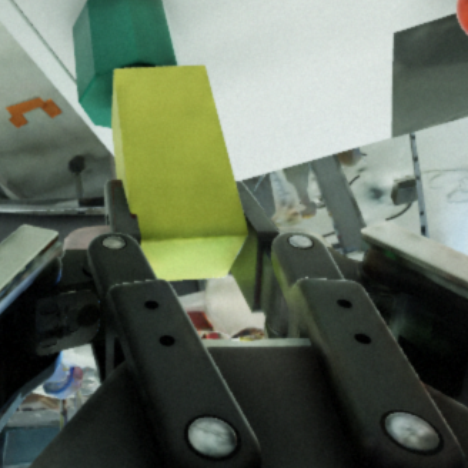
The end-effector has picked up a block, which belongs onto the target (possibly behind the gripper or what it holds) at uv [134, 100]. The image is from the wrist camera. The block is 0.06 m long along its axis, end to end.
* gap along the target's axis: 4 mm
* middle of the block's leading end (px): [155, 95]
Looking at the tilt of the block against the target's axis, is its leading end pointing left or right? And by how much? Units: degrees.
right, 1°
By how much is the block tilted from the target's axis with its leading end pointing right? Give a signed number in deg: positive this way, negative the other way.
+1
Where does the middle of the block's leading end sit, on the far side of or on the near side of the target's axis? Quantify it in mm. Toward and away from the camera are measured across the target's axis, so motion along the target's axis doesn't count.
near side, 6 mm
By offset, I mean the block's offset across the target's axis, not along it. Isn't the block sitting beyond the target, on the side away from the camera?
No
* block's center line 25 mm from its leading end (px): [165, 155]
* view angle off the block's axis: 51°
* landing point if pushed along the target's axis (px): [153, 86]
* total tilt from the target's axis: 1°
